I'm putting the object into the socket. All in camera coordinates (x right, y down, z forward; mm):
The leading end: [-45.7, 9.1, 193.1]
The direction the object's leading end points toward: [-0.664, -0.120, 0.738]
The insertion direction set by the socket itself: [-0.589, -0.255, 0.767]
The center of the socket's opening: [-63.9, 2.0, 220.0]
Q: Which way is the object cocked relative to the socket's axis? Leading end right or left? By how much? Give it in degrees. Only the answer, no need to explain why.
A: 6° left
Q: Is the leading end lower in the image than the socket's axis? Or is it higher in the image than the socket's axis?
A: higher
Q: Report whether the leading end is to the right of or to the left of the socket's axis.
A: left
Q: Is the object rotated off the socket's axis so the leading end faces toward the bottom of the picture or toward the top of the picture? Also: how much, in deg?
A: 7° down
